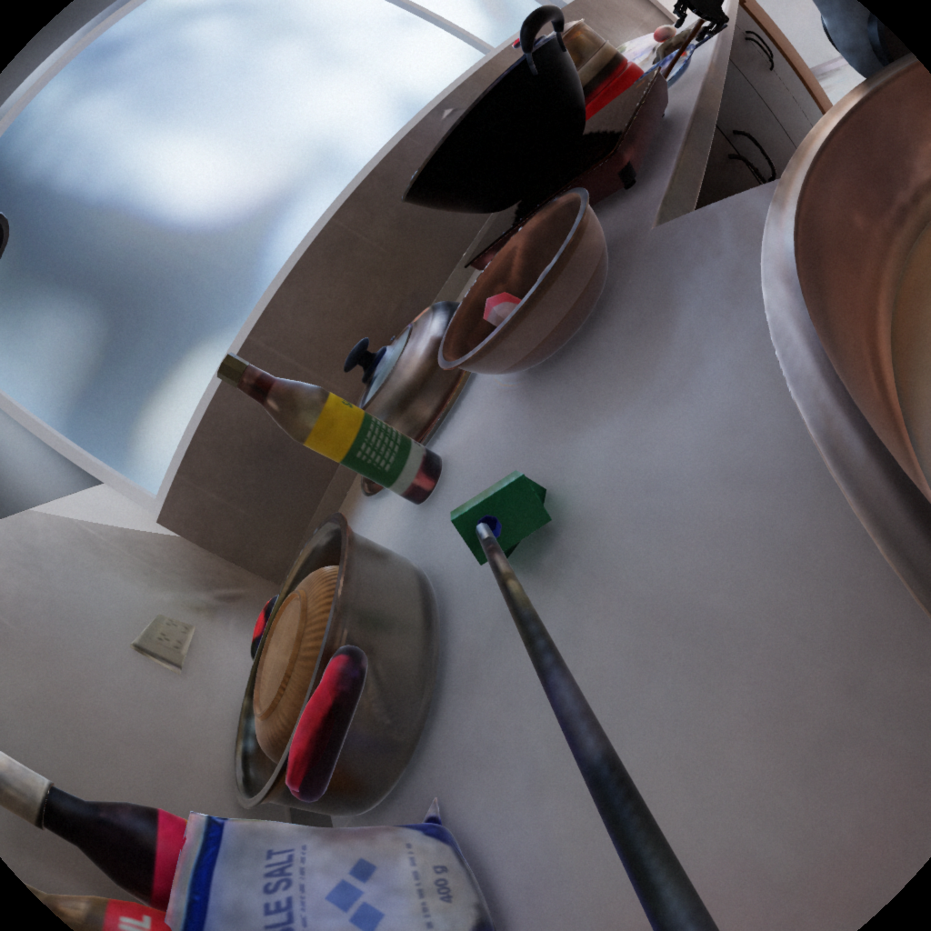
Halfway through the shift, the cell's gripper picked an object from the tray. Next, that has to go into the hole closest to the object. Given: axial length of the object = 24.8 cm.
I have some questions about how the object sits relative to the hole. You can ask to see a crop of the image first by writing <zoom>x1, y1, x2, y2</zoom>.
<zoom>440, 470, 540, 570</zoom>
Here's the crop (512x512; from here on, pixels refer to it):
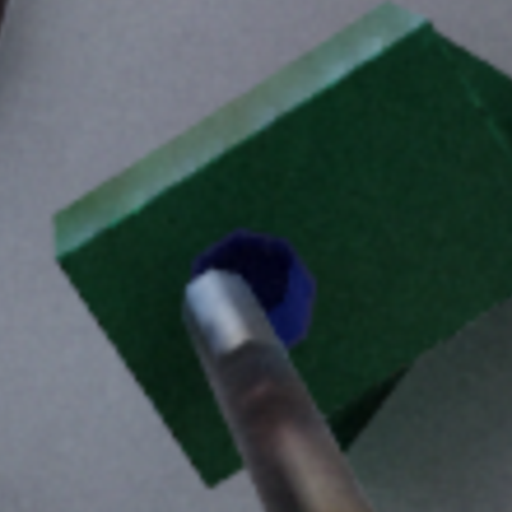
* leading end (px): (218, 308)
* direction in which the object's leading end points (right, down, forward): [-0.07, -0.08, 0.99]
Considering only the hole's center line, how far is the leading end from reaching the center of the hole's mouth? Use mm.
Unclear when looking along the axis: about 0 to 18 mm. A side view would settle it.
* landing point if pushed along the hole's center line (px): (213, 294)
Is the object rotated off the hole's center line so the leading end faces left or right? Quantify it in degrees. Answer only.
2° left
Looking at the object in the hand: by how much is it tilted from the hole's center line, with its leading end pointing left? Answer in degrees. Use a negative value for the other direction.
2
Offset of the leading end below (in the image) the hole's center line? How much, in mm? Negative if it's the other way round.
-0.4
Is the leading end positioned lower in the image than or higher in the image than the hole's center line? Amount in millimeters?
0.4 mm higher
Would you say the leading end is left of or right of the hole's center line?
left
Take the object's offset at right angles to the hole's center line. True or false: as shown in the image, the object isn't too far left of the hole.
False
